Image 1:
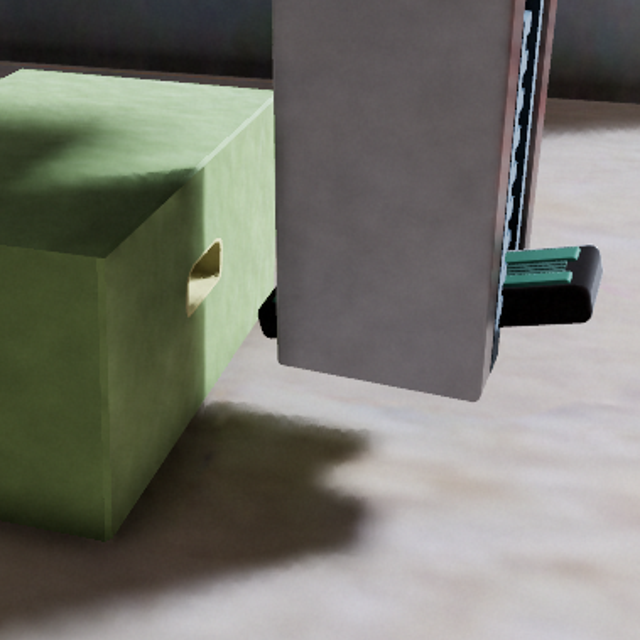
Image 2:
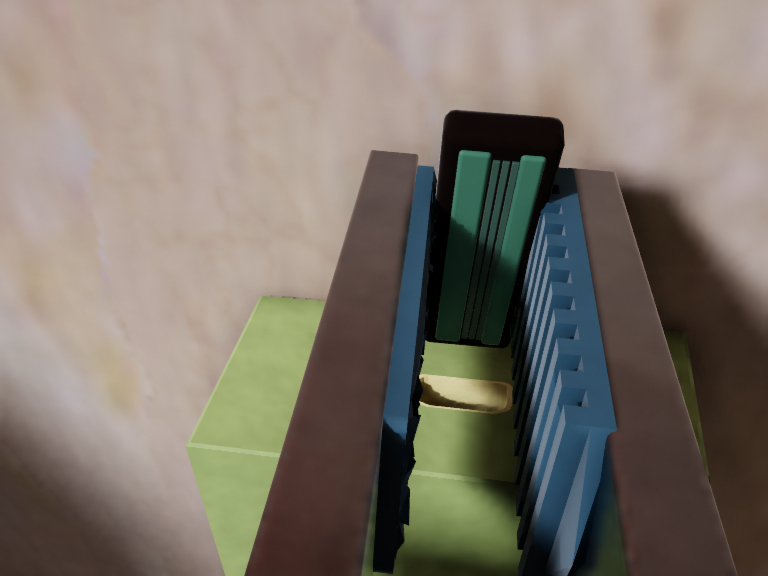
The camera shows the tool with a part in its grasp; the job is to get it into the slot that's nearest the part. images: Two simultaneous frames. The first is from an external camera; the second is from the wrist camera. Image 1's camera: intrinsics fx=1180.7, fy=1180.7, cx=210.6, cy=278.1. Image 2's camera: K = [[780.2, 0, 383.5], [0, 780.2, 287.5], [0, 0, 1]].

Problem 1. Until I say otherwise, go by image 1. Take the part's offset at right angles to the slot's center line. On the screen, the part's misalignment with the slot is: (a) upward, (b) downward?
(b) downward
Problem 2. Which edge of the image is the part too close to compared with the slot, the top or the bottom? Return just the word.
bottom
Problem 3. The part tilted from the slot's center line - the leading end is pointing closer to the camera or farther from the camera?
Farther
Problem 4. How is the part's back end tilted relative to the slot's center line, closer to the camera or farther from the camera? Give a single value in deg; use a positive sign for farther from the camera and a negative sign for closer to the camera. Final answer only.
-12
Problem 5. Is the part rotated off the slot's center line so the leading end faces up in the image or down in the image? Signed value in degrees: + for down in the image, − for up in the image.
11
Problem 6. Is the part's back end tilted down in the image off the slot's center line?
No
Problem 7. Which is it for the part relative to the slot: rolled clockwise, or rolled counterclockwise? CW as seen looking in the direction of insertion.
Counterclockwise
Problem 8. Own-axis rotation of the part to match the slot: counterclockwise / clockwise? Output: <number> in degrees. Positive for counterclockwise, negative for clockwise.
-5
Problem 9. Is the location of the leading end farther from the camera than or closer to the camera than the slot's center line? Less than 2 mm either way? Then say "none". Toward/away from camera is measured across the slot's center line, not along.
none
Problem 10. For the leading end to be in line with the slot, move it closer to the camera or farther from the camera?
Closer
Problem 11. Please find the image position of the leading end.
(274, 303)
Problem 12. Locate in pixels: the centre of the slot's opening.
(205, 274)
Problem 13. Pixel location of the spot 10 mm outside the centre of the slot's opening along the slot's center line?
(279, 284)
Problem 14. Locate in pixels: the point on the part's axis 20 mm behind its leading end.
(425, 293)
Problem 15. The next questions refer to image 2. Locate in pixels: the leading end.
(465, 335)
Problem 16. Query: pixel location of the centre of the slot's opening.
(461, 393)
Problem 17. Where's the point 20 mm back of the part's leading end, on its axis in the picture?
(481, 246)
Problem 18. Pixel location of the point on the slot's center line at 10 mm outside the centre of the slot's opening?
(462, 344)
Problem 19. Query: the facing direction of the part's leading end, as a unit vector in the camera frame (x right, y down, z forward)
[-0.02, 0.59, 0.81]
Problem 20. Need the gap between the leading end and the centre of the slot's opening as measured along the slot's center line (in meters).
0.009
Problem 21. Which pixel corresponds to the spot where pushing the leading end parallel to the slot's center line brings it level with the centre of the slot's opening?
(464, 381)
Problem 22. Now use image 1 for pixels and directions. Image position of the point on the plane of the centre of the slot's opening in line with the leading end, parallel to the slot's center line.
(204, 293)
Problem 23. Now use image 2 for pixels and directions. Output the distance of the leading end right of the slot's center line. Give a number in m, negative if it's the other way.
0.000
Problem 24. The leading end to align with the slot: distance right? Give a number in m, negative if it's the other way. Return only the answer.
0.000
